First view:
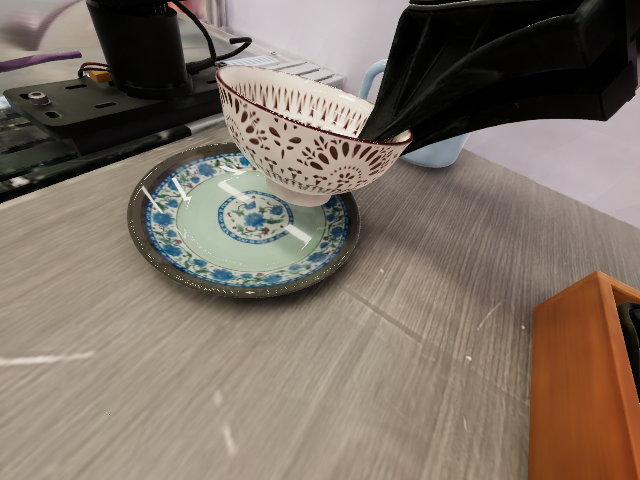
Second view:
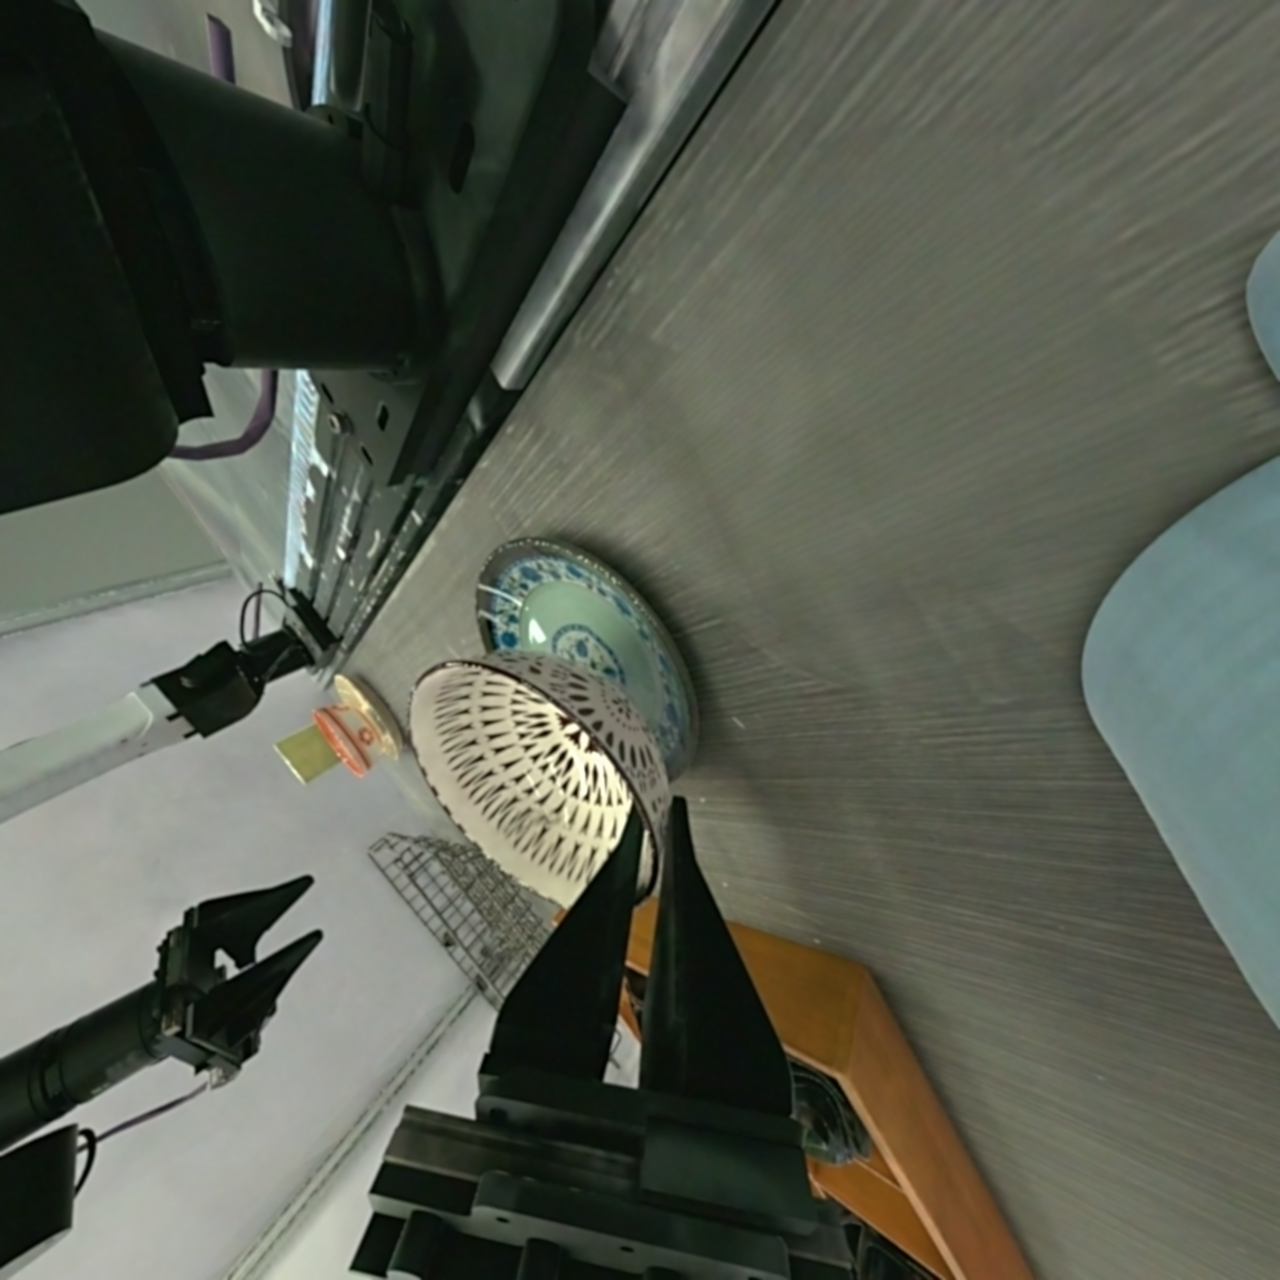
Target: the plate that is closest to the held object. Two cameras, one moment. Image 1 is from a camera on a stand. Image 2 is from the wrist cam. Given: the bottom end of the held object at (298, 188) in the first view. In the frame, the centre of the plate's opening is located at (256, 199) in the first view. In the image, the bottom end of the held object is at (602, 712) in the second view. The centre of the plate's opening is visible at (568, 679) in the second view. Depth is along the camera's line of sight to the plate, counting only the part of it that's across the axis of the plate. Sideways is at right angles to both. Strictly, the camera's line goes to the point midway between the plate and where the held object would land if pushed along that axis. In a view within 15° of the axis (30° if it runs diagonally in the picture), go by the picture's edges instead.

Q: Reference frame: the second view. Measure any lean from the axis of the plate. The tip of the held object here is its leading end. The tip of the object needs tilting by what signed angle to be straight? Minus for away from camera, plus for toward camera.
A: +9.8°
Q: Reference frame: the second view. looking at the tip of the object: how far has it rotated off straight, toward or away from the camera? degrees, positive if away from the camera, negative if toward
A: +9.8°
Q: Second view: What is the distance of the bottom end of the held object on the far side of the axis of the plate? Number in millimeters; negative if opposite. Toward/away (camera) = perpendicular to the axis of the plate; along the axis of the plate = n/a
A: -17.8
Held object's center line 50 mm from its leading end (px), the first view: (316, 117)
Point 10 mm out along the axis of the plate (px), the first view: (256, 187)
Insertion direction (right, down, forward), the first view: [-0.19, 0.65, 0.73]
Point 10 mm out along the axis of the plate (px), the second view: (555, 689)
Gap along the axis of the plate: 8.0 mm
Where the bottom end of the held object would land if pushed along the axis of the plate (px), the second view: (612, 703)
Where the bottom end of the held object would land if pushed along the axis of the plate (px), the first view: (296, 196)
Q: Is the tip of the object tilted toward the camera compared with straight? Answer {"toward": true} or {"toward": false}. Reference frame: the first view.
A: {"toward": true}
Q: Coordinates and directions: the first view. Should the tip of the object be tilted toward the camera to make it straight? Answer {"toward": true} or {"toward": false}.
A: {"toward": false}
